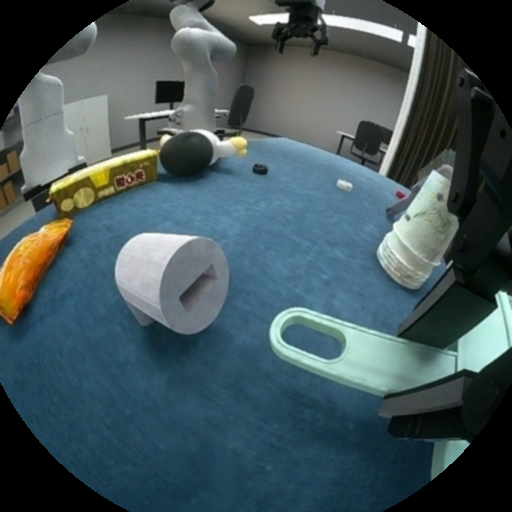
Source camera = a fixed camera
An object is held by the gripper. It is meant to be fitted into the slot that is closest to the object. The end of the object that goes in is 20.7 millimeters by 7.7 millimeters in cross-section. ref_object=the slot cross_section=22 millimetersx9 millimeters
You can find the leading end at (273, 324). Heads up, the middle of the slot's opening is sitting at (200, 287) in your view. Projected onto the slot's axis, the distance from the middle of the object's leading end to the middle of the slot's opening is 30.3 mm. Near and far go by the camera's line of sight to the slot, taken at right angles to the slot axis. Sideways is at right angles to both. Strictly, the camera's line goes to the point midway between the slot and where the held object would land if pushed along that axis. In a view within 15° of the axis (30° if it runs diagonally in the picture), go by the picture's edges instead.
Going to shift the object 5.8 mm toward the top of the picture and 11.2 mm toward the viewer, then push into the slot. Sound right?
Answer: No. Tilt the object's rear end 8° toward the top of the picture and 3° toward the viewer, pivoting on its leading end. Turn it 6° clockwise, as seen from its rear end. Then make that move, and guide it straight in.
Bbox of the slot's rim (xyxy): [178, 263, 218, 313]
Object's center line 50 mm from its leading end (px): (395, 368)
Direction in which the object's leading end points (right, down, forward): [-0.85, -0.27, 0.45]
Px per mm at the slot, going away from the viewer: 1.6
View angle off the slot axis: 48°
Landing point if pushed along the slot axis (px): (211, 305)
